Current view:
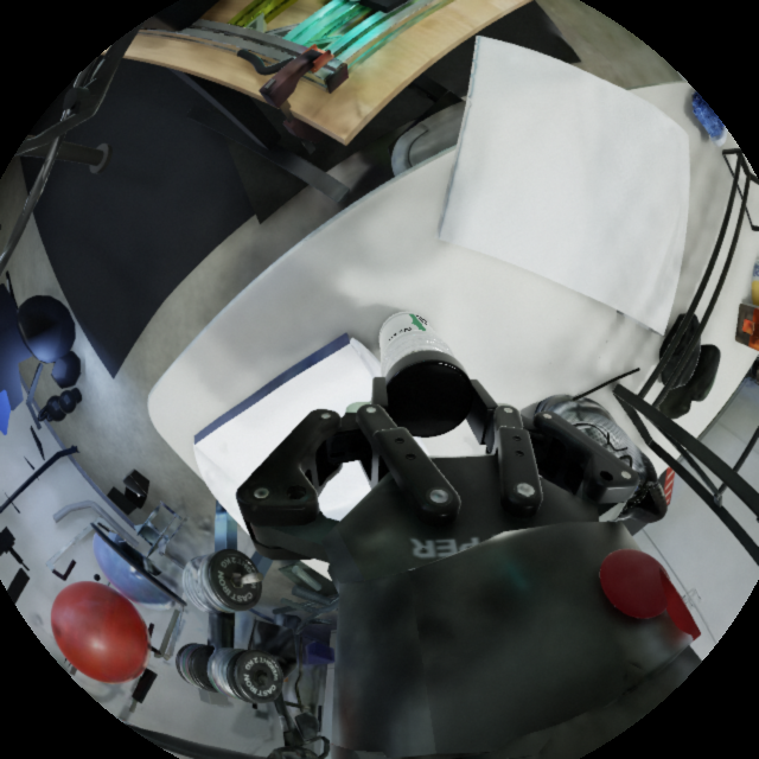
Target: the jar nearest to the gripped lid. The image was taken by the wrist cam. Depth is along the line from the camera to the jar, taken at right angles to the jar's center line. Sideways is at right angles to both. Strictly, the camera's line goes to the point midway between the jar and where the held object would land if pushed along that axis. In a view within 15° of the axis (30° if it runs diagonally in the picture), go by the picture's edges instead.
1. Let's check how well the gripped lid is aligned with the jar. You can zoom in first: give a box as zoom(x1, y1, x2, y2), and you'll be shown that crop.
zoom(360, 310, 500, 450)
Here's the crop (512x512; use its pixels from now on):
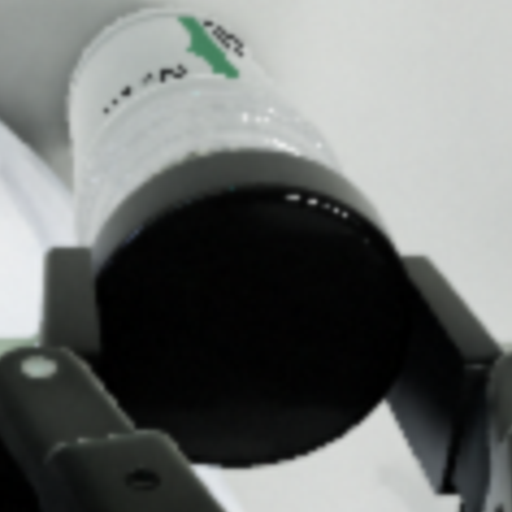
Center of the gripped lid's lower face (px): (240, 295)
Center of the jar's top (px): (228, 259)
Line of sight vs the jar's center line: 24°
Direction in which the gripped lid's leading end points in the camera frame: [0.02, -0.49, 0.87]
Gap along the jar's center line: 4.3 mm
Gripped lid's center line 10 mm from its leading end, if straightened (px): (251, 322)
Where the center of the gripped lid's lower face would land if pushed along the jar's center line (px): (236, 283)
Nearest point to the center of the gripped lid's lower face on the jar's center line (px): (232, 270)
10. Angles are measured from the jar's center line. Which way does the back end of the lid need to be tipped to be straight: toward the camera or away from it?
The back end needs to be tipped toward the camera.
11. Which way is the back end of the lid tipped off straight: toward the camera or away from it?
The back end is tipped away from the camera.
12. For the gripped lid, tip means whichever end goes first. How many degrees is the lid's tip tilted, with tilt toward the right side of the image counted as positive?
4°
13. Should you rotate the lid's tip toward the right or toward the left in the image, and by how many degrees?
Toward the left, 4°
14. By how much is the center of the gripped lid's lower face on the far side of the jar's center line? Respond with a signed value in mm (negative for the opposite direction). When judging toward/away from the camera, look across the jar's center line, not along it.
4.5
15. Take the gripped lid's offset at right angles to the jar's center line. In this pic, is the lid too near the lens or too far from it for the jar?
Too far
